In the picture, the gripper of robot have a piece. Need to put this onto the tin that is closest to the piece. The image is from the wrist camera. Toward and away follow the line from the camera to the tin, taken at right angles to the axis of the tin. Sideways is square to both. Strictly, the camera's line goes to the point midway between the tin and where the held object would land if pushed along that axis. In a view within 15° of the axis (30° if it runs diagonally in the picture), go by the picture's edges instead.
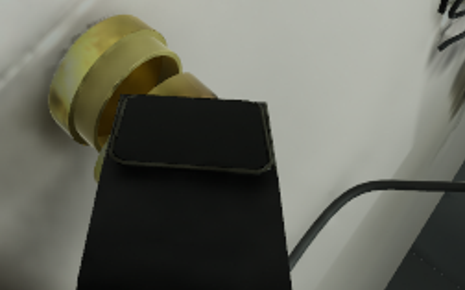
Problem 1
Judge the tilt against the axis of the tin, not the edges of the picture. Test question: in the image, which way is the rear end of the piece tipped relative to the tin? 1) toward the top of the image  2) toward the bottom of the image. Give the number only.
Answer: 2

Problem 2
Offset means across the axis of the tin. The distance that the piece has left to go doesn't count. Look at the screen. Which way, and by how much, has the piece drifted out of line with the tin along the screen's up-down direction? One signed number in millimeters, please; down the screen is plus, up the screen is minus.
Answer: +3.0 mm

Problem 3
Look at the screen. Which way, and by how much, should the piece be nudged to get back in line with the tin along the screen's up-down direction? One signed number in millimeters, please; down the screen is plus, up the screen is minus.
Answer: -3.0 mm

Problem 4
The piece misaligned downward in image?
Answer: Yes

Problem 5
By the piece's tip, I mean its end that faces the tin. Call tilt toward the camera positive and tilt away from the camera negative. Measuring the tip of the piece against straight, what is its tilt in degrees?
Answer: +7°
